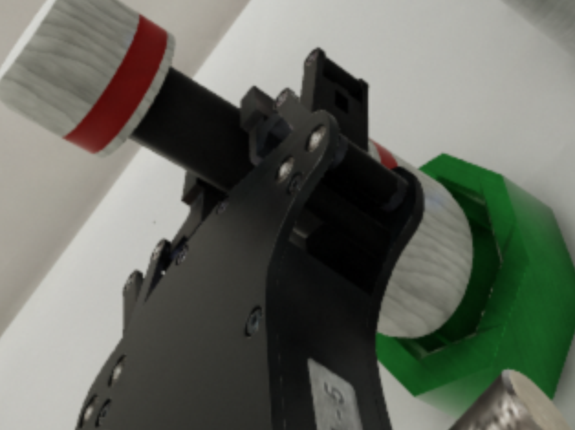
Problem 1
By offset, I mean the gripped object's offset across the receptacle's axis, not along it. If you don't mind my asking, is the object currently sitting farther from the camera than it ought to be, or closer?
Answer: closer
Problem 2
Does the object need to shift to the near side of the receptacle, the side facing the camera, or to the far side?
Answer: far
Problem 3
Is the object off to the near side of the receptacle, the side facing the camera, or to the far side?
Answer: near
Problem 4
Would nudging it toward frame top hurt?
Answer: No
